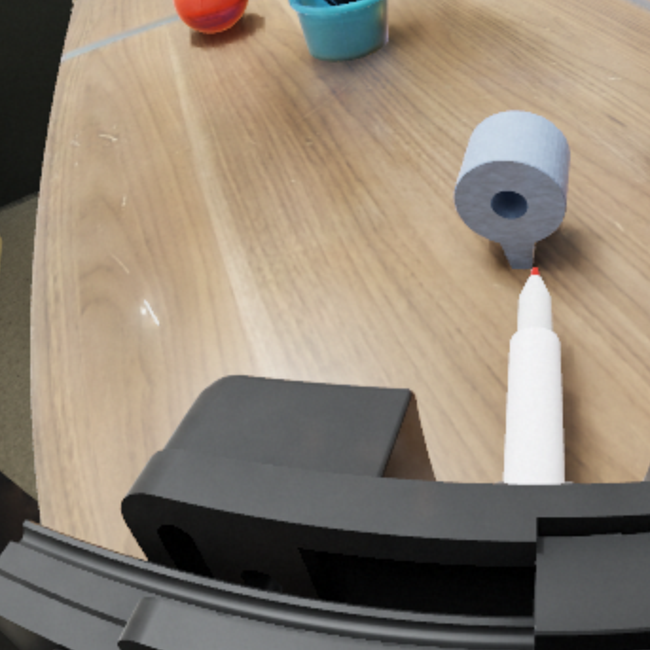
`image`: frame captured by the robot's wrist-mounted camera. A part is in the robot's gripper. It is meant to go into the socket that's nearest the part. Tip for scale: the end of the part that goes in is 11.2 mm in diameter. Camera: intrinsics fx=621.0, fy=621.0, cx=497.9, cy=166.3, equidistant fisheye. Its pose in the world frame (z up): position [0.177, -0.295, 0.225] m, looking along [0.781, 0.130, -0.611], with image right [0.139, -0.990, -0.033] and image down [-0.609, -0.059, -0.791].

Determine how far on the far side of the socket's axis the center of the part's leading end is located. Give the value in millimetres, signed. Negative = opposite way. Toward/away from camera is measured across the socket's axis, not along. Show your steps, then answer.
Leading end at (534, 267), socket at (509, 205)
Gap along the axis ≈ 24.7 mm
Pushed straight in, it lands at (540, 222)
Its miss has a component of 12.0 px farther from the camera
Scale that way ≈ 1.89 px/mm
Offset = 12.0 / 1.89 = 6.3 mm
Answer: 6.3
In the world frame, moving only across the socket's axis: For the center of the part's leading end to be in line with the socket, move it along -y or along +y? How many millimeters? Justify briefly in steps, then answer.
Move right ≈ -13.3 mm, along [0.00, -0.99, -0.12]
Move farther from the camera ≈ -6.4 mm, along [0.00, 0.12, -0.99]
y: -13.3 × -0.99 + -6.4 × 0.12 = 12.4 mm
Answer: +y, 12.4 mm
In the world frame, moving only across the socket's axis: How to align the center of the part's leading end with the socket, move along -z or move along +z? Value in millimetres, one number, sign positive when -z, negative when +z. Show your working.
Move right ≈ -13.3 mm, along [0.00, -0.99, -0.12]
Move farther from the camera ≈ -6.4 mm, along [0.00, 0.12, -0.99]
z: -13.3 × -0.12 + -6.4 × -0.99 = 7.9 mm
Answer: -7.9
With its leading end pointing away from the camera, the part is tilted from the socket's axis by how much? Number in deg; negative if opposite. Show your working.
If it were straight, the part would be seen about 47° from end-on
It's seen about 39° from end-on
Its rear end leans 47 - 39 = 8° closer to the camera, so its leading end points farther from the camera
Answer: 8
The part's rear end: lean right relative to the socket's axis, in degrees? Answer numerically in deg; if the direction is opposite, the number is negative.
5
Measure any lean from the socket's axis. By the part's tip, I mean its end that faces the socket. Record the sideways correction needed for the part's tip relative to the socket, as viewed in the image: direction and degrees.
Right, 5°
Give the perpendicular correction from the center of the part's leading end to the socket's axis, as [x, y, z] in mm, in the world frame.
[0.0, 12.4, 7.9]
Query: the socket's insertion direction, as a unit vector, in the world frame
[1.00, 0.00, 0.00]
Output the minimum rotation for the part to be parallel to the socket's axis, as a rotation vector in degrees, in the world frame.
[0, -8, -6]
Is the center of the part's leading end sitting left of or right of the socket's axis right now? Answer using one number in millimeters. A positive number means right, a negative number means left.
13.3
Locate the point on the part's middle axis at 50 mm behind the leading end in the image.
(534, 371)
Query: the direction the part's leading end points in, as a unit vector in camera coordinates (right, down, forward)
[0.05, -0.50, 0.87]
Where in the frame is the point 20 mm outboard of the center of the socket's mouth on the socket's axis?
(502, 241)
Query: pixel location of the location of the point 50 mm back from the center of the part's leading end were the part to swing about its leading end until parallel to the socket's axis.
(518, 383)
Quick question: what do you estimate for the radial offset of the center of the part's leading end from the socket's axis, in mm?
14.7 mm
